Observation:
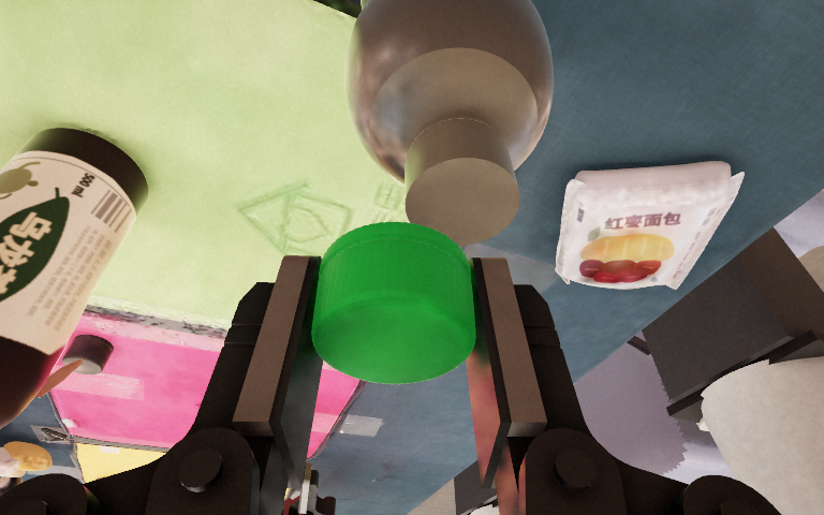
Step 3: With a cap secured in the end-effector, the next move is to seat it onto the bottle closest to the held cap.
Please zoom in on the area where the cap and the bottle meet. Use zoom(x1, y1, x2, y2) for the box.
zoom(250, 30, 630, 410)
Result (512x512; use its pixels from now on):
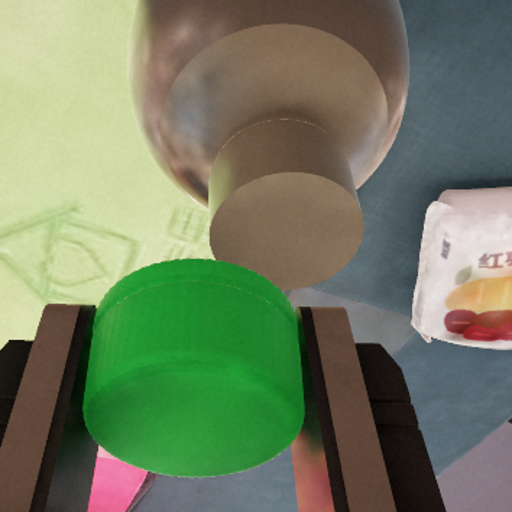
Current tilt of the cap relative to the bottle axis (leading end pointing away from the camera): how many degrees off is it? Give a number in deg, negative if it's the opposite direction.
-0.2
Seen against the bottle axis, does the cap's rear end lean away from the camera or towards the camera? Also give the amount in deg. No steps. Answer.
away, 0.2°
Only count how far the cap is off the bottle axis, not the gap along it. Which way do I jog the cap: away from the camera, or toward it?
toward
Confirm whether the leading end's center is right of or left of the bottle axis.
left
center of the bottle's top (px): (285, 236)
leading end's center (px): (196, 329)
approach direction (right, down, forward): [-0.01, -0.73, 0.68]
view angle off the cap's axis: 49.3°
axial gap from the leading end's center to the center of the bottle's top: 17 mm
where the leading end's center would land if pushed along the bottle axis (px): (197, 253)
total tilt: 0.3°
